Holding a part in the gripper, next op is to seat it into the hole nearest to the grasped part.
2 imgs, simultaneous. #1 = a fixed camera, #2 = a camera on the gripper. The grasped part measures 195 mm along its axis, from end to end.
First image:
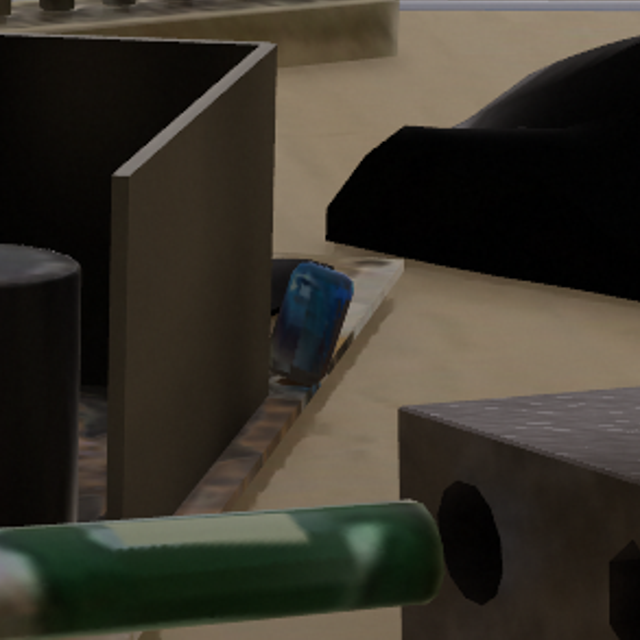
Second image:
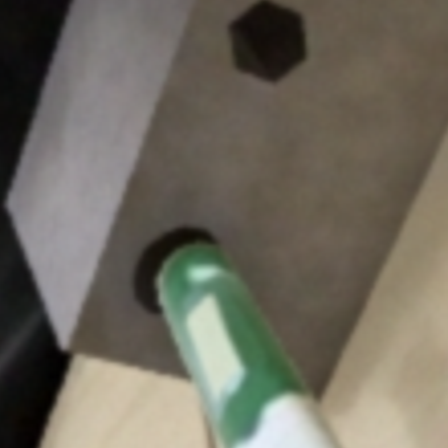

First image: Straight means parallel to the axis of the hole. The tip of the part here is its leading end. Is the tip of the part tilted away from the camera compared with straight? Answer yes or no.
yes
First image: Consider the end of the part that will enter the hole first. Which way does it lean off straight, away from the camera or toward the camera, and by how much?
Away from the camera, 2°
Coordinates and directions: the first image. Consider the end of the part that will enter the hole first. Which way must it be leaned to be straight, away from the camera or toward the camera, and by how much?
Toward the camera, 2°
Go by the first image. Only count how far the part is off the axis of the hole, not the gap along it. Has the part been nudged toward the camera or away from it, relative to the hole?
Toward it
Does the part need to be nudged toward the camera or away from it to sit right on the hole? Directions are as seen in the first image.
Away from it
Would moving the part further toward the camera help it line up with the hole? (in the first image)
No
